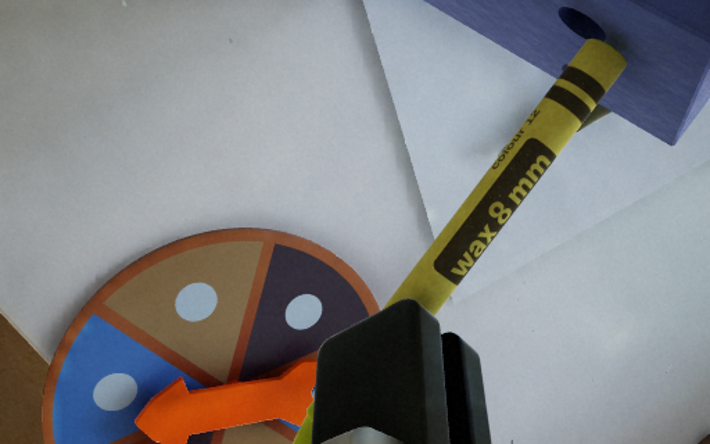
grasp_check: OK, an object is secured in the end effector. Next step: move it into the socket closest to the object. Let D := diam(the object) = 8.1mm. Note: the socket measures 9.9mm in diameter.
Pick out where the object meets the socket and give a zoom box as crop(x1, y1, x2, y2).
crop(450, 0, 710, 260)
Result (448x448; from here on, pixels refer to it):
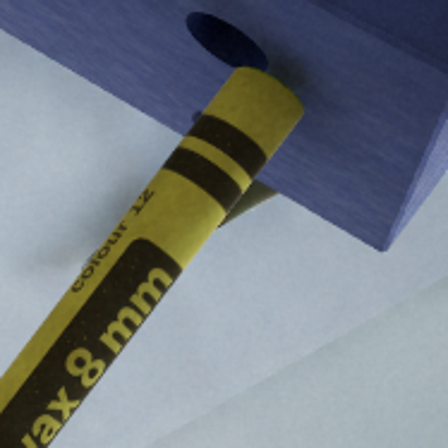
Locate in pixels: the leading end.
(271, 89)
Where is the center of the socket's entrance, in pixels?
(226, 43)
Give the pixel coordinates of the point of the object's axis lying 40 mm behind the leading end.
(26, 408)
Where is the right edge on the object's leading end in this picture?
(305, 112)
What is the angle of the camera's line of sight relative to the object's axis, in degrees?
73°
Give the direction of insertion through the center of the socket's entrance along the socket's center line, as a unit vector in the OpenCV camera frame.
[0.59, -0.81, -0.03]
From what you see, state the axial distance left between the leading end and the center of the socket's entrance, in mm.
2.2 mm
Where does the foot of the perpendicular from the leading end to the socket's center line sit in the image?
(213, 60)
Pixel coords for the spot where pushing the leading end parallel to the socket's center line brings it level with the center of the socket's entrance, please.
(284, 71)
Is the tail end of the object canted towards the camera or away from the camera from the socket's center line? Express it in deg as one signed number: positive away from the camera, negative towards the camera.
+2
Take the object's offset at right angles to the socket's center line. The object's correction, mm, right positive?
-6.3 mm
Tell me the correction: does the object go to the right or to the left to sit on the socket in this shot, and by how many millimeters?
To the left, 6.3 millimeters
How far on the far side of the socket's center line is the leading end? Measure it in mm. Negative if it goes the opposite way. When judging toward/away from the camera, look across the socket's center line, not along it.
-2.4
